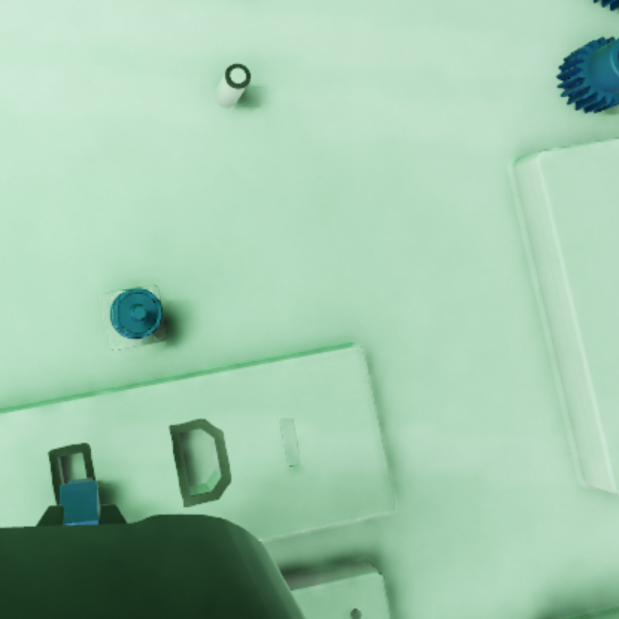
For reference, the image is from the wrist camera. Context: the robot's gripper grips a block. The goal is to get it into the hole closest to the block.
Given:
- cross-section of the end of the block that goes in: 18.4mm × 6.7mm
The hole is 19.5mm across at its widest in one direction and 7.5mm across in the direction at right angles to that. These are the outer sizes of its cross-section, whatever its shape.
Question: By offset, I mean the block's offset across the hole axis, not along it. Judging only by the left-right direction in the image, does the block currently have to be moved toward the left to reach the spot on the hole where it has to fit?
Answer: Yes
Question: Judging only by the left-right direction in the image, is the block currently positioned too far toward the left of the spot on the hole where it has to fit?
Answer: No
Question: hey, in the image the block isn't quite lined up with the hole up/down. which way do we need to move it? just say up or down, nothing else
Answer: up
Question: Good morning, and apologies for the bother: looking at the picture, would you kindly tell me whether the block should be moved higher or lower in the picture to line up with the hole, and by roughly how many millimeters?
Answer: Higher, by 5 mm
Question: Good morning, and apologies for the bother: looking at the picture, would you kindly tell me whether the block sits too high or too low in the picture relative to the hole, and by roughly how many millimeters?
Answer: Too low, by 5 mm
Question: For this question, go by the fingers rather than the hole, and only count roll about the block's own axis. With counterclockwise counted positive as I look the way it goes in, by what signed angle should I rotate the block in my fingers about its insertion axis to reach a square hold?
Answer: -6.4°
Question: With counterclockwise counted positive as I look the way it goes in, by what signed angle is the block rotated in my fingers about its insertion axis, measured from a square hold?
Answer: 6.4°
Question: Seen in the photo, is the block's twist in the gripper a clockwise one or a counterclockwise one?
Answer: It's a counterclockwise twist.
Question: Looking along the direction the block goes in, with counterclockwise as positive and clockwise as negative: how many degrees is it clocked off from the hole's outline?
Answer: -3.3°
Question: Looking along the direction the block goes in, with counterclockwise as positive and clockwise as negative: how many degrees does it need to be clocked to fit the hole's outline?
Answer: 3.3°
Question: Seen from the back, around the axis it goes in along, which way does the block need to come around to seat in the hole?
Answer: Counterclockwise
